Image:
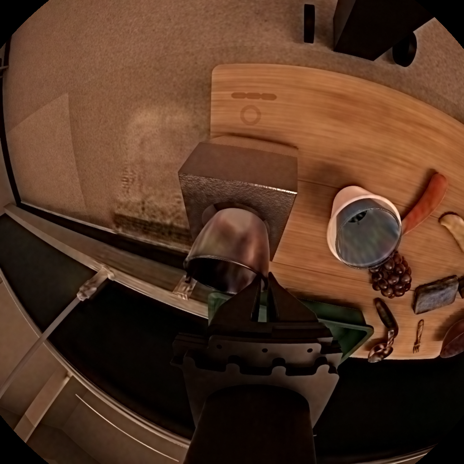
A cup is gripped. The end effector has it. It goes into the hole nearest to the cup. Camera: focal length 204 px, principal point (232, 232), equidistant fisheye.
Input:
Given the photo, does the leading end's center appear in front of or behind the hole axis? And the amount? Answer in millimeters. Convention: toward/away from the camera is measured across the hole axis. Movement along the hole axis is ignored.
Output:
In front, 11 mm
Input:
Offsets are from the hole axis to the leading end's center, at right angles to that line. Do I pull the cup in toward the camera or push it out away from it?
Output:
Push it out away from the camera, 11 mm.
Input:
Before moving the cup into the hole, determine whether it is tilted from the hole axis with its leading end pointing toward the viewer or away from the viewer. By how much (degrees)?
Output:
Toward, 1°
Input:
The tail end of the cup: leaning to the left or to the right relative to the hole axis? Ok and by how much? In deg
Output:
0°
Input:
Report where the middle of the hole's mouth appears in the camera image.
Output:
(234, 227)
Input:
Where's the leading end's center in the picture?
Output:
(239, 225)
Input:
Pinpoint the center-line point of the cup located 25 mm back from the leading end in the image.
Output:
(233, 246)
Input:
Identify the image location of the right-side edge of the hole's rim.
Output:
(268, 236)
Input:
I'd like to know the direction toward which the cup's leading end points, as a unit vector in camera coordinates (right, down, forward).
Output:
[0.24, -0.79, 0.56]
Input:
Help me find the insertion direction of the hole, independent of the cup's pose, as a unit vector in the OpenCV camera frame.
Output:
[0.24, -0.78, 0.58]
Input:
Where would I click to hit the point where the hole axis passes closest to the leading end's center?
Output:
(233, 230)
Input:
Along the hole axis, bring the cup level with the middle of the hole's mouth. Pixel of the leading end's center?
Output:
(240, 221)
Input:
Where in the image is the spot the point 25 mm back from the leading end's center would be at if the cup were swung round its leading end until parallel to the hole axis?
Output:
(233, 246)
